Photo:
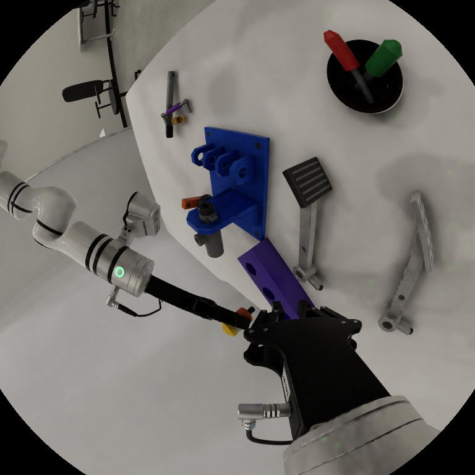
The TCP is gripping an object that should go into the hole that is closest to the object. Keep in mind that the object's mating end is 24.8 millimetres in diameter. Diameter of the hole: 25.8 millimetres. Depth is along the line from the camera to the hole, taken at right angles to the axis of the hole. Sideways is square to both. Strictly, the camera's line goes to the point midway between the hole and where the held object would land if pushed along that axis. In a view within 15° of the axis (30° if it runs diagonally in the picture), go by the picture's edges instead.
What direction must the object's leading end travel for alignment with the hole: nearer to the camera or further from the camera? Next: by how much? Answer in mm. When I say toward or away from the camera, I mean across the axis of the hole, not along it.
Hard to tell from this view: somewhere between 18 mm nearer and 2 mm nearer. A closer look or another angle would help.
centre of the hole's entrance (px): (268,293)
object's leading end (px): (253,308)
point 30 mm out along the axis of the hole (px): (254,305)
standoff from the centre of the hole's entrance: 32 mm
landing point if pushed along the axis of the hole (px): (267,295)
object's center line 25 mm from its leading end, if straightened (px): (241,318)
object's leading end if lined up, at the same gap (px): (253,306)
